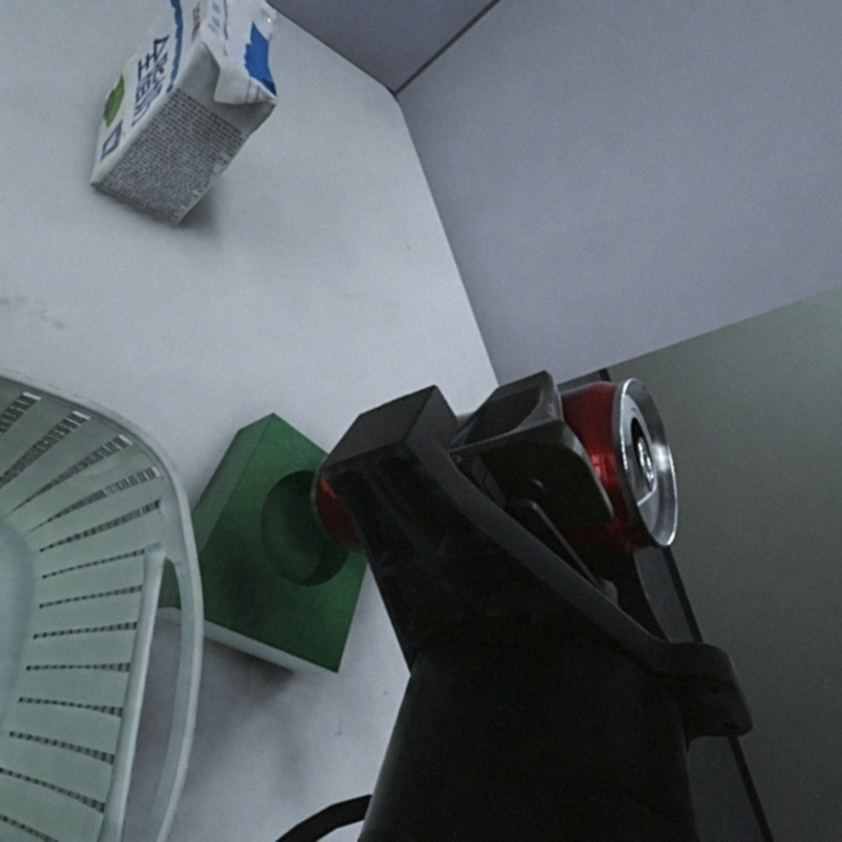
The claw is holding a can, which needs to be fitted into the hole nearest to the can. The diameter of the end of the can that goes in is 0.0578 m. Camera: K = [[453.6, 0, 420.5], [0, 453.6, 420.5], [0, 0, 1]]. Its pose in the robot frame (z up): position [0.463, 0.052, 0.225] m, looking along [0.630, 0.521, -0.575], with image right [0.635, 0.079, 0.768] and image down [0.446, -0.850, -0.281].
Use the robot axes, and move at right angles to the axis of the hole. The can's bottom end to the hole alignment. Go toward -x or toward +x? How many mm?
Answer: -x, 8.2 mm

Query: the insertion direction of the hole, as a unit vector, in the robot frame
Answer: [0.00, 0.00, -1.00]

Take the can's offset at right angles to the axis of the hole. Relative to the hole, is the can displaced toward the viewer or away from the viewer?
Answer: Away from the viewer

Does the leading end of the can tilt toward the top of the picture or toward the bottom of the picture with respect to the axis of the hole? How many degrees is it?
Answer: up, 6°

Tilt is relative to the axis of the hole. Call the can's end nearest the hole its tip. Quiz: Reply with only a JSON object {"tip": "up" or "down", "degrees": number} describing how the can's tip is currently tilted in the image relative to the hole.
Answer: {"tip": "up", "degrees": 6}

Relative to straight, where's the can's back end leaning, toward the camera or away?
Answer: It's leaning toward the camera.

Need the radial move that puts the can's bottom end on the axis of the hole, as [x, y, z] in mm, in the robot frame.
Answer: [-8.2, -15.5, 0.0]

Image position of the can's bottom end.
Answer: [351, 496]

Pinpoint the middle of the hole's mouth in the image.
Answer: [311, 526]

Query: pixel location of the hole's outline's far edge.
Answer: [351, 514]

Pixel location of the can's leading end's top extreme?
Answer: [343, 447]

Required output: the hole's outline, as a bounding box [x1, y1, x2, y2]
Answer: [260, 470, 353, 585]

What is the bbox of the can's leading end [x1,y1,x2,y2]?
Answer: [309, 447, 387, 549]

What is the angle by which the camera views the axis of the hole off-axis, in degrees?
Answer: 38°

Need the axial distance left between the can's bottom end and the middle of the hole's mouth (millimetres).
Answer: 18.5 mm

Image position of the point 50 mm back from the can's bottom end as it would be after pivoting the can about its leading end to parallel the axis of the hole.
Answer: [425, 477]

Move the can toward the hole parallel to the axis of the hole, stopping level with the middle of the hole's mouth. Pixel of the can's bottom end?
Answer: [328, 503]
